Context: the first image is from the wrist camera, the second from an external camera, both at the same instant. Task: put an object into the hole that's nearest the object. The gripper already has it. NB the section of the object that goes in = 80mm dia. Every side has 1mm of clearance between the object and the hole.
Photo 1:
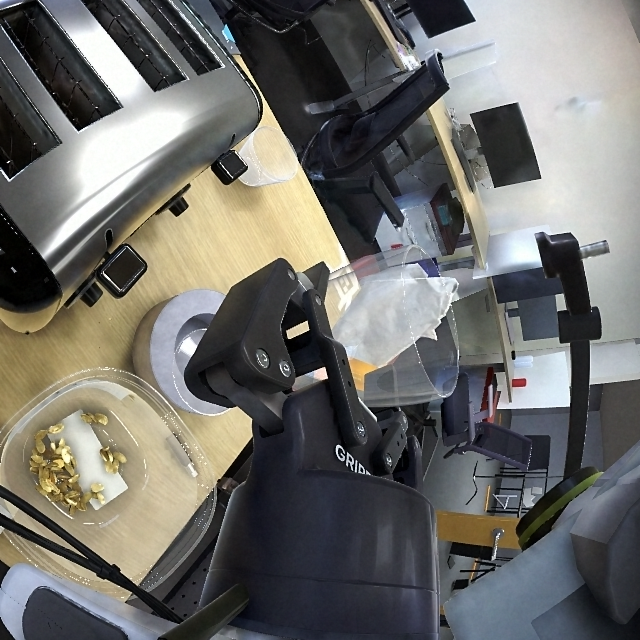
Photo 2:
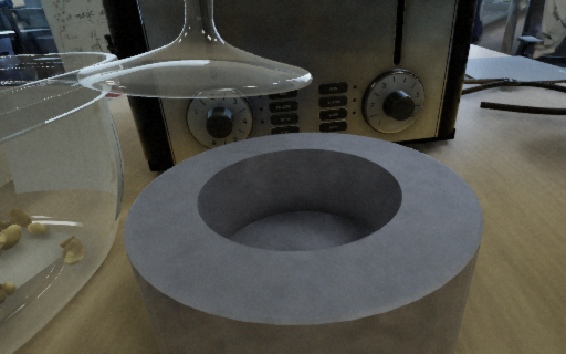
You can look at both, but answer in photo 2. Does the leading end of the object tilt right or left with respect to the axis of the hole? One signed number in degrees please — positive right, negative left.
-6

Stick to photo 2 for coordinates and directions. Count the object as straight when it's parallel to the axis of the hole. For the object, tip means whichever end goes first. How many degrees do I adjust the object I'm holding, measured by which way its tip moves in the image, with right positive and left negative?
6°

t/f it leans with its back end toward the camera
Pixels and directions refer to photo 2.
false

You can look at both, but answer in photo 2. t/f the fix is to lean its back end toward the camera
true

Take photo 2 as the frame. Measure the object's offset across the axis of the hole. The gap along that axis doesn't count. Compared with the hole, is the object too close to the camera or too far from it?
Too far

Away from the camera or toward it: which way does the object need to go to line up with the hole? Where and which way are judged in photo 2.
toward
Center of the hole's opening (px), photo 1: [208, 351]
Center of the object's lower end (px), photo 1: [210, 372]
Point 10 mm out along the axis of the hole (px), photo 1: [213, 351]
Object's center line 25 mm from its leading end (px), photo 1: [226, 369]
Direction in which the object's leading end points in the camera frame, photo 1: [-0.77, 0.22, 0.60]
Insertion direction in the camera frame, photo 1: [-0.77, 0.11, 0.63]
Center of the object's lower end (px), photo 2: [202, 78]
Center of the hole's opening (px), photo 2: [297, 187]
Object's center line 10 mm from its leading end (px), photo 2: [201, 49]
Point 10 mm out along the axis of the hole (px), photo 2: [296, 165]
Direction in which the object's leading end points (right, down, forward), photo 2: [-0.03, 0.92, 0.39]
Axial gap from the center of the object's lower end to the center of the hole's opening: 45.3 mm
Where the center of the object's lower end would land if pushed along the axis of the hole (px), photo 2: [220, 187]
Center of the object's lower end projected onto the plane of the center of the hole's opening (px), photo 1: [188, 371]
